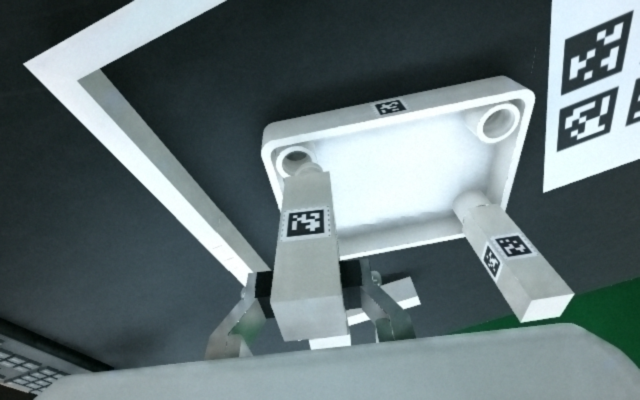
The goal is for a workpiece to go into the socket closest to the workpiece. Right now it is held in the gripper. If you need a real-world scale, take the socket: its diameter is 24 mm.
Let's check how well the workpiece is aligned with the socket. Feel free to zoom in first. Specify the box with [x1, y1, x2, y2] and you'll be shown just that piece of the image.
[260, 110, 390, 240]
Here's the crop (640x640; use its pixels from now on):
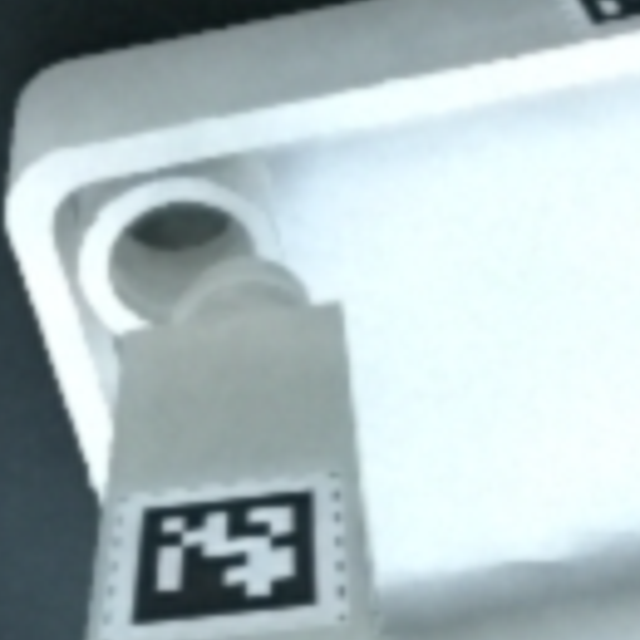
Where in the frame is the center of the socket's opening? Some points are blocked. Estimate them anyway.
[184, 268]
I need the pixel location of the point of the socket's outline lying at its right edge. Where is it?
[259, 261]
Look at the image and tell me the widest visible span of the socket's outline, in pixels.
151 px
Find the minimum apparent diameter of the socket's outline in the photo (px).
128 px
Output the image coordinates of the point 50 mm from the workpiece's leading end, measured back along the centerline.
[249, 510]
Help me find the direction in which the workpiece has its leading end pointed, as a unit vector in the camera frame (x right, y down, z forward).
[-0.03, -0.58, 0.81]
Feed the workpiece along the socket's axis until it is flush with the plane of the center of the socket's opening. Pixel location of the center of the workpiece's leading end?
[243, 267]
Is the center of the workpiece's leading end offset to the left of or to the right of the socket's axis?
Right
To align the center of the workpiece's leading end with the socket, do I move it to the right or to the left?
Left
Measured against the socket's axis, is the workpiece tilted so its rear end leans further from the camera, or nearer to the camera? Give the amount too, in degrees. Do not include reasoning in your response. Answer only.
Nearer, 3.1 deg
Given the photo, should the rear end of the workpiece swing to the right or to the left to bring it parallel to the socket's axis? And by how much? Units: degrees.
Right, 3.6 deg
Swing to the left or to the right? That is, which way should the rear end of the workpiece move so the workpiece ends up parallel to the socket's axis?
Right
